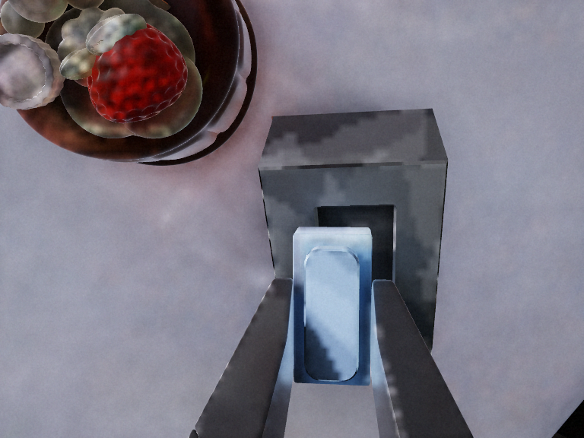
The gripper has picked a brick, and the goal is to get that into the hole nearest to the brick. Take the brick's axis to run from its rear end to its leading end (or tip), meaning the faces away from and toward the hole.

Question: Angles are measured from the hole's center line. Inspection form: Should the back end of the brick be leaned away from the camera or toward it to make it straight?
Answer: The back end should be leaned 29° away from the camera.

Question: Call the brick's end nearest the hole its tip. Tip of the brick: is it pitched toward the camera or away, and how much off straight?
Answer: Away, 29°

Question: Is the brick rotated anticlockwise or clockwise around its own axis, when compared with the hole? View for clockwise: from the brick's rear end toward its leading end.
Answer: Clockwise

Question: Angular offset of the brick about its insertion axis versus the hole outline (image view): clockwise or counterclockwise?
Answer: clockwise

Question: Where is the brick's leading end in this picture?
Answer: [333, 297]

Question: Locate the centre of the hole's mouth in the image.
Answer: [356, 264]

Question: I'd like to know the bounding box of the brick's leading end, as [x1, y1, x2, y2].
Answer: [296, 226, 370, 367]

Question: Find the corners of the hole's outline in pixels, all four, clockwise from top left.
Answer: [313, 206], [396, 204], [394, 314], [322, 314]

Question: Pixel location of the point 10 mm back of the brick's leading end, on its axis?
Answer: [331, 310]

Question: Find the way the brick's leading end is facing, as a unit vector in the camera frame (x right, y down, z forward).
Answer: [0.11, -0.11, 0.99]

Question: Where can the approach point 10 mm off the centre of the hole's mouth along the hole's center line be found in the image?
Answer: [356, 293]

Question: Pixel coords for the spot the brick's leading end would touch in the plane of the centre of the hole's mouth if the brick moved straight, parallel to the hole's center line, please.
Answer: [334, 262]
